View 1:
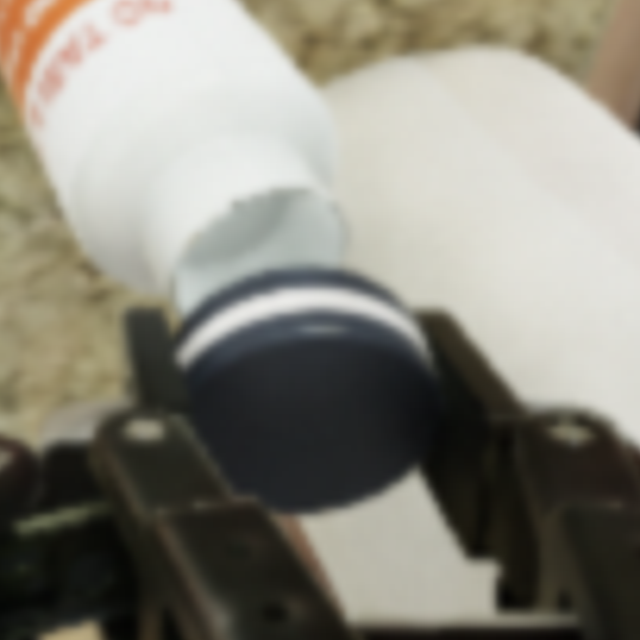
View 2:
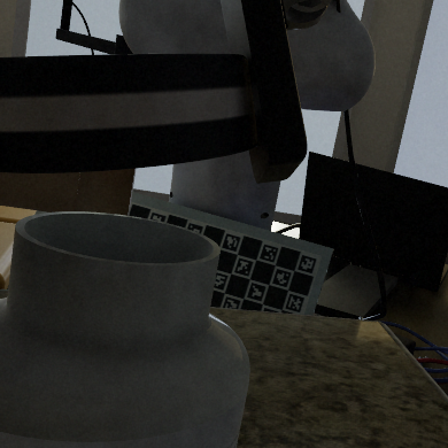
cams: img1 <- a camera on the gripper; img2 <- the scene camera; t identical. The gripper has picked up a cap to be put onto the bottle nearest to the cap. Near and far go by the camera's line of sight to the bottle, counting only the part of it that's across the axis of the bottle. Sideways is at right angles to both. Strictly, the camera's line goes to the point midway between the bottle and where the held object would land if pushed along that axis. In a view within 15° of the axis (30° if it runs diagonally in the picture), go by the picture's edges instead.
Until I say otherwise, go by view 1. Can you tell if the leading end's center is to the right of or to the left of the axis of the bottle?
Left

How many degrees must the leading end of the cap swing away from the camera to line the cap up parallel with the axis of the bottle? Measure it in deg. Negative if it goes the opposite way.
-10

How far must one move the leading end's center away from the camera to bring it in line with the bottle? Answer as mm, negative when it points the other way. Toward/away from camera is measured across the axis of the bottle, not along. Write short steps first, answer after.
View 1: leading end at [291, 362], bottle at [260, 265]
View 2: leading end at [131, 152], bottle at [125, 236]
Let g be the gap along the axis, d the offset away from view 1's camera, and s the offset to the right in view 1
s ≈ -4.1 mm
In view 1 it looks 15.1 mm out along the axis: 0.75 g + 0.66 d + 0.01 s = 15.1
In view 2 it looks 13.4 mm out along the axis: 0.97 g - 0.23 d + 0.13 s = 13.4
Solving: g = 15.6 mm, d = 5.2 mm
Answer: -5.2
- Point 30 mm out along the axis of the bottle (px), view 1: [348, 400]
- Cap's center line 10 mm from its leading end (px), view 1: [302, 410]
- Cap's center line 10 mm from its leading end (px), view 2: [119, 87]
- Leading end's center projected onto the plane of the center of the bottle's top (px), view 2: [117, 245]
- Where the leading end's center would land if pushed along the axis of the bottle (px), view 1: [250, 296]
